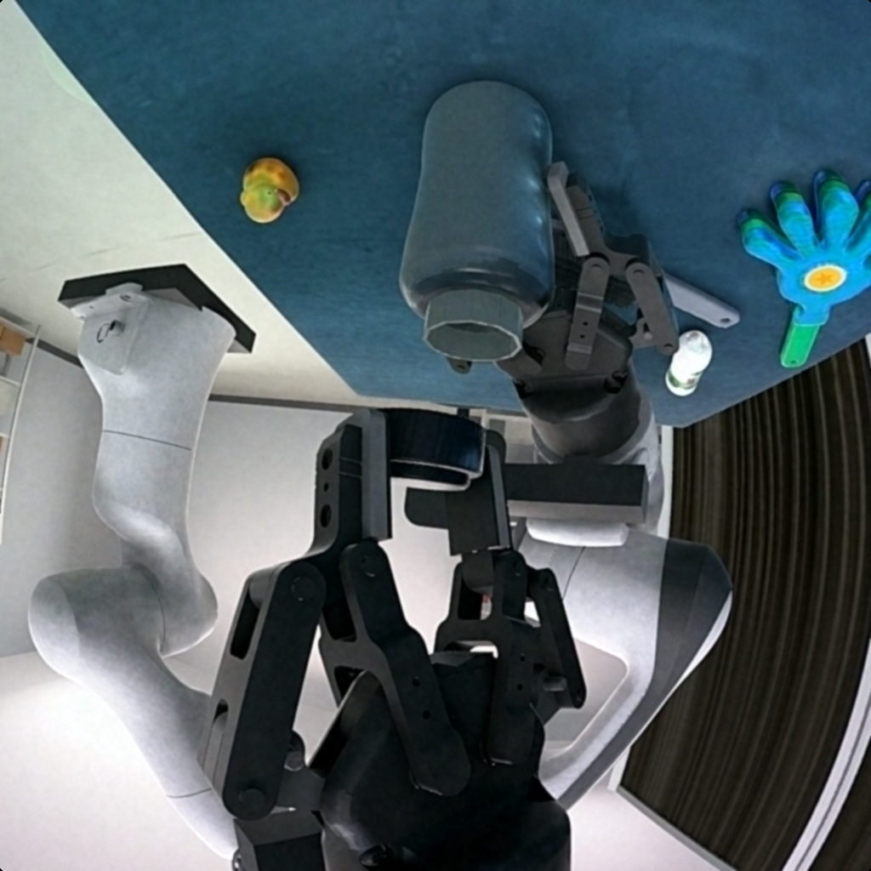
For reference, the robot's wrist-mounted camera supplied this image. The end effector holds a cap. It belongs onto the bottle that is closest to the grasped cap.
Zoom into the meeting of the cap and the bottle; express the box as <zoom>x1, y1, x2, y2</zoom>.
<zoom>270, 230, 570, 530</zoom>
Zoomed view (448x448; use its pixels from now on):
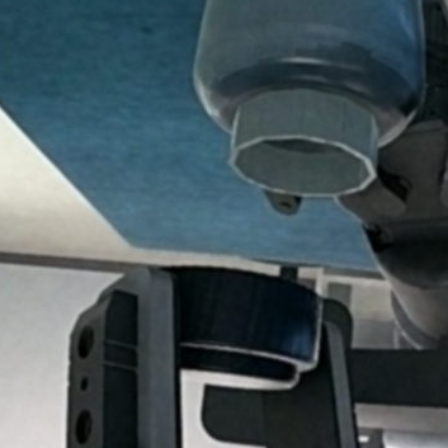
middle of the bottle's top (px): (301, 169)
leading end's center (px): (229, 289)
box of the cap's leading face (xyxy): [136, 262, 322, 311]
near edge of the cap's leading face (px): (227, 264)
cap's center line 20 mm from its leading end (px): (217, 379)
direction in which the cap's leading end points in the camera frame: [0.12, -0.97, 0.20]
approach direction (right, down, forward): [0.12, -0.98, 0.18]
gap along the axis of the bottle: 32.2 mm
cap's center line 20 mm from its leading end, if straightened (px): (218, 379)
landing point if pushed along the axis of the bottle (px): (246, 157)
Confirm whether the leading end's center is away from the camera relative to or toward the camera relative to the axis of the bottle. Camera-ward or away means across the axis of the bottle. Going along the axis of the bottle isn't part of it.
toward
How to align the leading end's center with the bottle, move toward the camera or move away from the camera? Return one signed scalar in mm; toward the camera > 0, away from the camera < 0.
-3.1
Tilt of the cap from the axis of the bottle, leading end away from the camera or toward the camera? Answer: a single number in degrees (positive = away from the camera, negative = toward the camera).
+1
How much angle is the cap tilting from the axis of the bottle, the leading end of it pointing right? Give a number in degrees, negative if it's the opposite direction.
0
